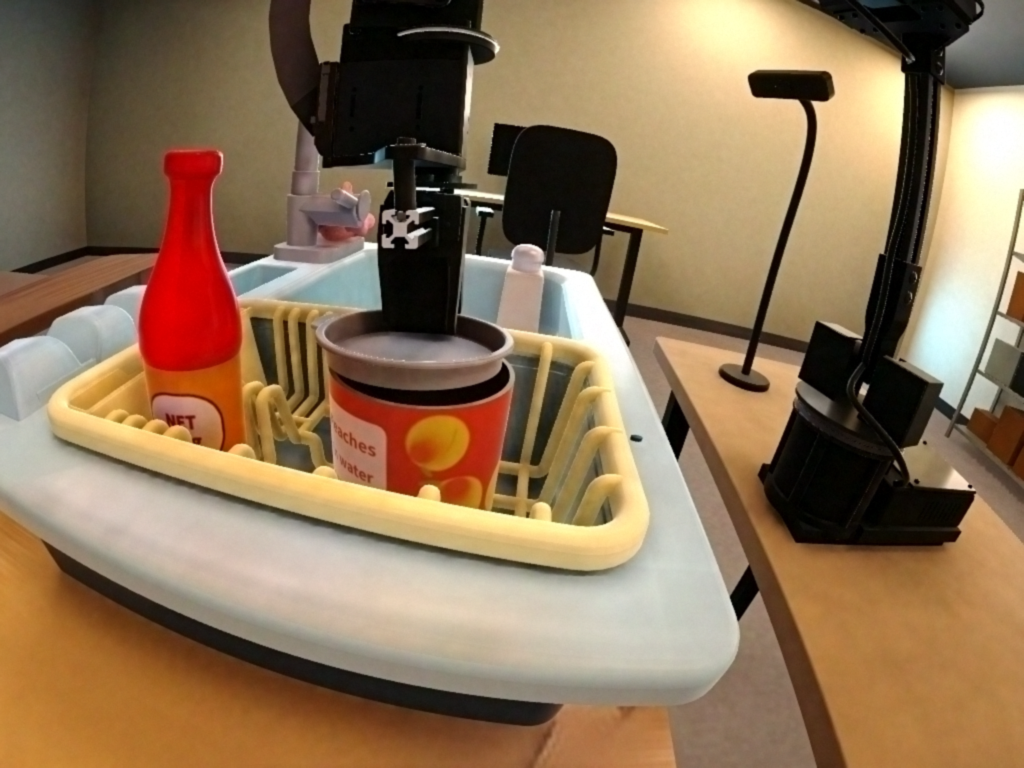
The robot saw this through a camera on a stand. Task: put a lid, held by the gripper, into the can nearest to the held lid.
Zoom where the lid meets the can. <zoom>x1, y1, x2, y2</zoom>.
<zoom>280, 220, 600, 540</zoom>
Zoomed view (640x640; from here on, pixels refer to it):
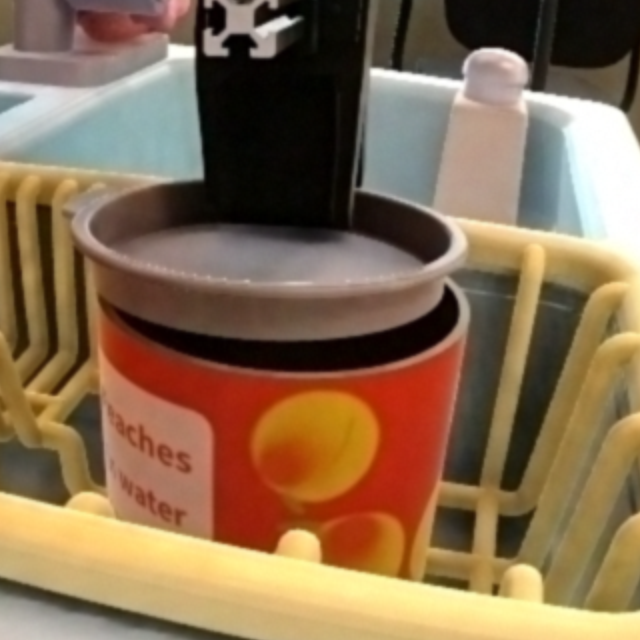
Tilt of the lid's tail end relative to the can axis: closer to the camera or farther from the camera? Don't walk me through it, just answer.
farther
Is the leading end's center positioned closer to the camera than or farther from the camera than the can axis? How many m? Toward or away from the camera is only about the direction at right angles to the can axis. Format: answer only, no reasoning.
closer, 0.0008 m
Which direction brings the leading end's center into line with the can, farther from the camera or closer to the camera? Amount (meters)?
farther, 0.0008 m
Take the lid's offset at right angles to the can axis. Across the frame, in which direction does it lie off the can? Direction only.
left
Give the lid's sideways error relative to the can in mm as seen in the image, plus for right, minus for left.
-2.9 mm
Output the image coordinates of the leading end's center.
[267, 272]
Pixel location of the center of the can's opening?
[284, 289]
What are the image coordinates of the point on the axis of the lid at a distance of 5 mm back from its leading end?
[269, 243]
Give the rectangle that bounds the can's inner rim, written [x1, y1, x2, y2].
[108, 228, 460, 373]
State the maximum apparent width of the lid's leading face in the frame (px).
352 px
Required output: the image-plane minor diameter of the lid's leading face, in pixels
116 px
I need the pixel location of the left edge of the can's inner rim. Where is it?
[108, 277]
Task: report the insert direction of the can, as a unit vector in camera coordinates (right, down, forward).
[-0.14, 0.90, 0.41]
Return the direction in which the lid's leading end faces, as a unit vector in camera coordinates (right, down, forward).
[-0.12, 0.93, 0.36]
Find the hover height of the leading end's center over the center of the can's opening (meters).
0.0032 m
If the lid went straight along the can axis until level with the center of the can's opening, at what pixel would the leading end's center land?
[266, 290]
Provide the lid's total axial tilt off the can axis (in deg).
3.9°
